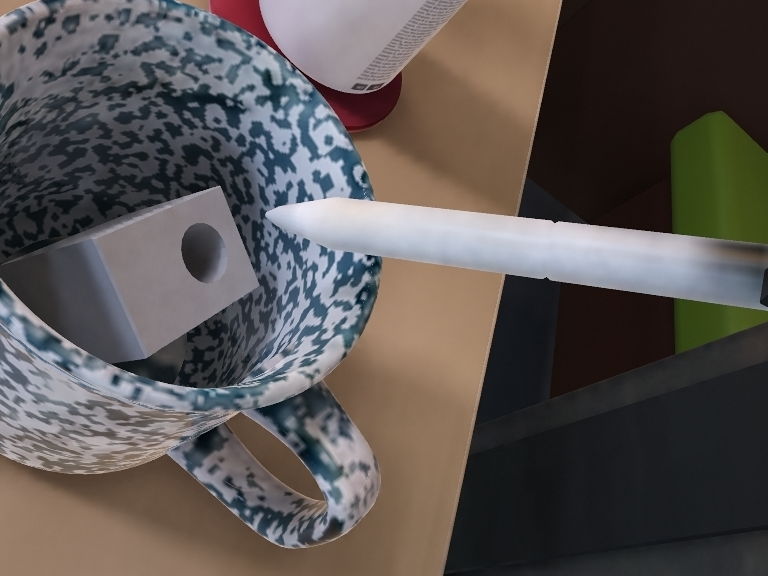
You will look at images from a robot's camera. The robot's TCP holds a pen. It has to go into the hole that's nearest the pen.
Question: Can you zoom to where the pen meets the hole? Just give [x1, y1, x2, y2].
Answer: [10, 20, 480, 490]
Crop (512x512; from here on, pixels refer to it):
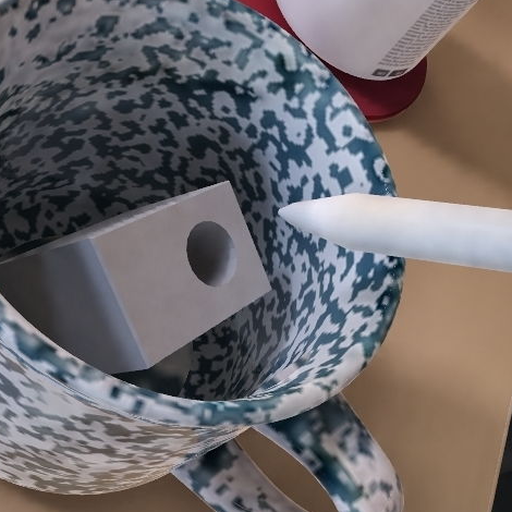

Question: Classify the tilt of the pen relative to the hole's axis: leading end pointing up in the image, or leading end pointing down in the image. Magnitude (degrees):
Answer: up, 18 degrees

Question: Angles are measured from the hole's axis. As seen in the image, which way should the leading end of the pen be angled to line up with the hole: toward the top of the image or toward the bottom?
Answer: bottom

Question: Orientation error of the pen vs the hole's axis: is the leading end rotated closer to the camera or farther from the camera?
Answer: closer

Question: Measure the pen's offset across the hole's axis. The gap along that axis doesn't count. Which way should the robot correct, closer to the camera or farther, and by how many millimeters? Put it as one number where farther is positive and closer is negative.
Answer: +4.1 mm

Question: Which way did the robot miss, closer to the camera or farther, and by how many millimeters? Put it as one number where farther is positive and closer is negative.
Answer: -4.1 mm

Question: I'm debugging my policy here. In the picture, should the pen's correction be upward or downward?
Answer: Downward

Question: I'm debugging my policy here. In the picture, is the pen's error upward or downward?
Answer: Upward

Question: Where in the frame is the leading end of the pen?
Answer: (280, 212)

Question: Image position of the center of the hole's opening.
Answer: (212, 253)

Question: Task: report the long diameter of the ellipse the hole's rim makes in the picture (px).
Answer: 67 px

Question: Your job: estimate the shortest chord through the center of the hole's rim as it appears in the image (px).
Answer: 48 px

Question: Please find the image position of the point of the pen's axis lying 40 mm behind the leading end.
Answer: (477, 237)

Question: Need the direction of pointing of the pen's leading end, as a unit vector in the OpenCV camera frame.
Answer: [-0.91, -0.14, 0.38]

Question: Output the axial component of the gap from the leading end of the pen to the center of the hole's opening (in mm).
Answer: 24.3 mm

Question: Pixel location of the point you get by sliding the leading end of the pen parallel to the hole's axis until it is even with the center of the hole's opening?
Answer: (192, 235)
